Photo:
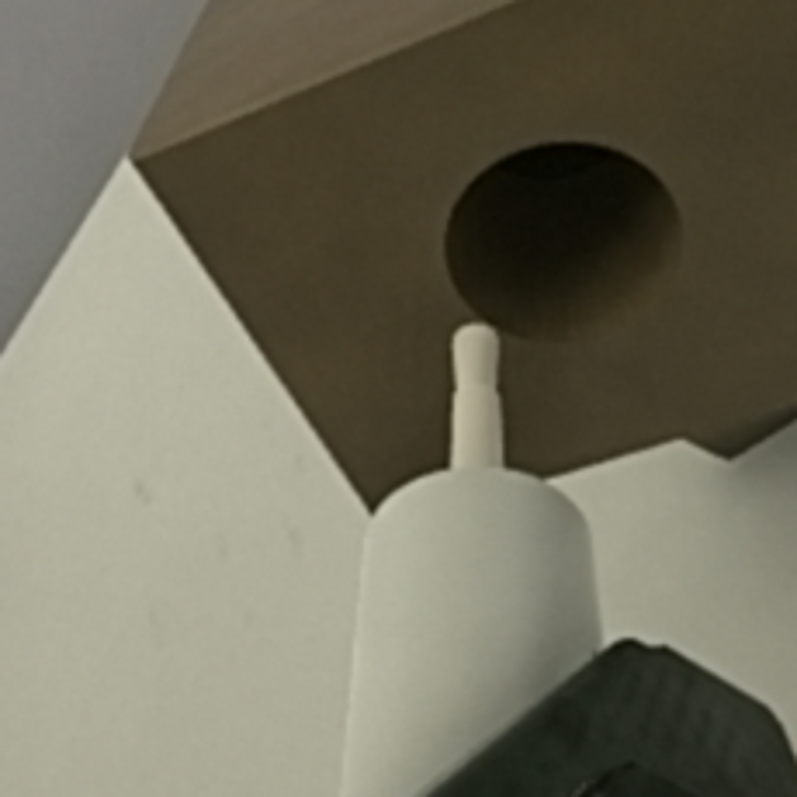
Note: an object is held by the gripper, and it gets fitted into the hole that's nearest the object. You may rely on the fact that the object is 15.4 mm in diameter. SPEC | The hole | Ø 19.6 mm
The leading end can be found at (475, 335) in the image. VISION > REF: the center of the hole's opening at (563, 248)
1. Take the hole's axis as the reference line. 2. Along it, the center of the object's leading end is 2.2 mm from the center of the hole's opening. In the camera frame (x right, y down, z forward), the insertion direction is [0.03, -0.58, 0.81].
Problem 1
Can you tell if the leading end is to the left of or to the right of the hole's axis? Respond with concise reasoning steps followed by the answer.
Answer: Leading end at (475, 335), hole at (563, 248)
Gap along the axis ≈ 2.2 mm
Pushed straight in, it lands at (476, 320)
Its miss has a component of 89.6 px to the left
Scale that way ≈ 11.9 px/mm
Offset = 89.6 / 11.9 = 7.5 mm
=> left
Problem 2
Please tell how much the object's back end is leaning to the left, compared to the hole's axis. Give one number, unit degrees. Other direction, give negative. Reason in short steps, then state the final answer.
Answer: Leading end at (475, 335)
30 mm back along its center line: (479, 612)
If it were straight, that would be at (471, 614)
The difference has a component of 8.2 px to the right
At about 15.59 px/mm, that's 8.2 / 15.59 = 0.5 mm
Its back end leans asin(0.5 / 30) = 1° that way, so its leading end points to the left
=> -1
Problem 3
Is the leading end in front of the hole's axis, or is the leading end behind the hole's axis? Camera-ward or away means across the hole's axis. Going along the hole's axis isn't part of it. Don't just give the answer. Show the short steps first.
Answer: Leading end at (475, 335), hole at (563, 248)
Gap along the axis ≈ 2.2 mm
Pushed straight in, it lands at (476, 320)
Its miss has a component of 68.6 px away from the viewer
Scale that way ≈ 9.82 px/mm
Offset = 68.6 / 9.82 = 7.0 mm
=> behind
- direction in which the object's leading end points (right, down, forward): [0.01, -0.57, 0.82]
